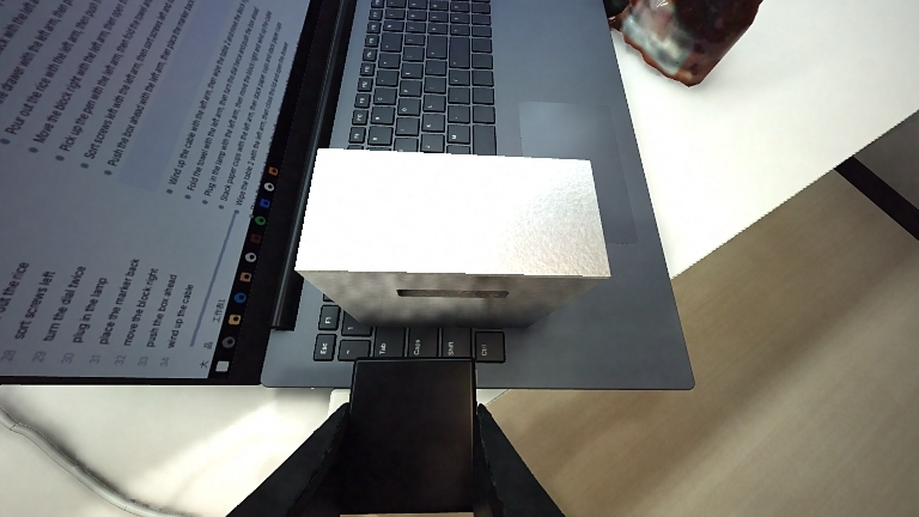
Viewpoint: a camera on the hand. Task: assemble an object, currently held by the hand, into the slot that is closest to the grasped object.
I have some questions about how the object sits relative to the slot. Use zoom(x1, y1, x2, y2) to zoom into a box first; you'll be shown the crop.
zoom(290, 217, 590, 517)
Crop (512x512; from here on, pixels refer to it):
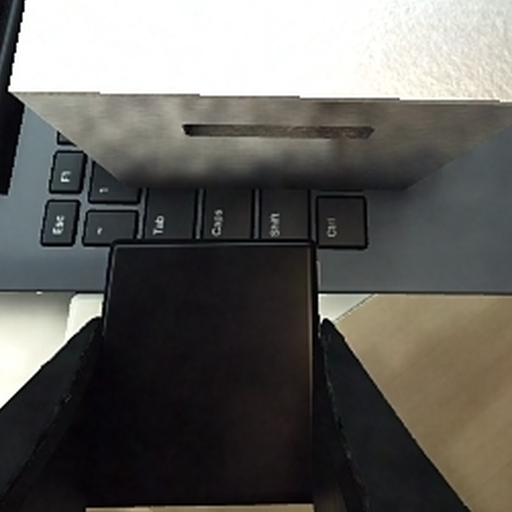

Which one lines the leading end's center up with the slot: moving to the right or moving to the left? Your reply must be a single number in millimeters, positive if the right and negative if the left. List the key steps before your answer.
Leading end at (215,240), slot at (278,131)
Gap along the axis ≈ 21.6 mm
Pushed straight in, it lands at (220,130)
Its miss has a component of 58.0 px to the left
Scale that way ≈ 4.88 px/mm
Offset = 58.0 / 4.88 = 11.9 mm
So: +11.9

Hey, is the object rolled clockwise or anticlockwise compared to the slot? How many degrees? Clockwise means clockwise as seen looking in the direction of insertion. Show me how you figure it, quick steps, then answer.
Across its leading end, its midline runs from (115,241) to (315,240)
Matched to the slot, that would run from (113,240) to (315,240)
So it's rolled about 2° anticlockwise
So: anticlockwise, 2°

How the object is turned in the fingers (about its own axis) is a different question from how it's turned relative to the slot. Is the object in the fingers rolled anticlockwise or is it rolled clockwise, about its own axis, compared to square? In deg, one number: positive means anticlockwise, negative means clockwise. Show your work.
Across its leading end, its midline runs from (115,241) to (315,240)
Square in the fingers, that would run from (114,240) to (315,240)
So it's rolled about 1° anticlockwise
So: +1

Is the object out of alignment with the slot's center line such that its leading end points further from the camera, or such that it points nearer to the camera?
further

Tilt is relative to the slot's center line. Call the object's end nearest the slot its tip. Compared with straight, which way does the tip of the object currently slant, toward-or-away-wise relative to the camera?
Away from the camera

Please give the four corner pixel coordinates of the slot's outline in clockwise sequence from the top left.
(180,123), (376,127), (367,139), (186,136)

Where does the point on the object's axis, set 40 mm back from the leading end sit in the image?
(203,500)

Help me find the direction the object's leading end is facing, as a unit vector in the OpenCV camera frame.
[-0.01, -0.91, 0.41]

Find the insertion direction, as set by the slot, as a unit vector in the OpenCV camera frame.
[0.00, -0.93, 0.36]

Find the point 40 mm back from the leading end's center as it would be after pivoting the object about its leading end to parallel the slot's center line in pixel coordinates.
(204,495)
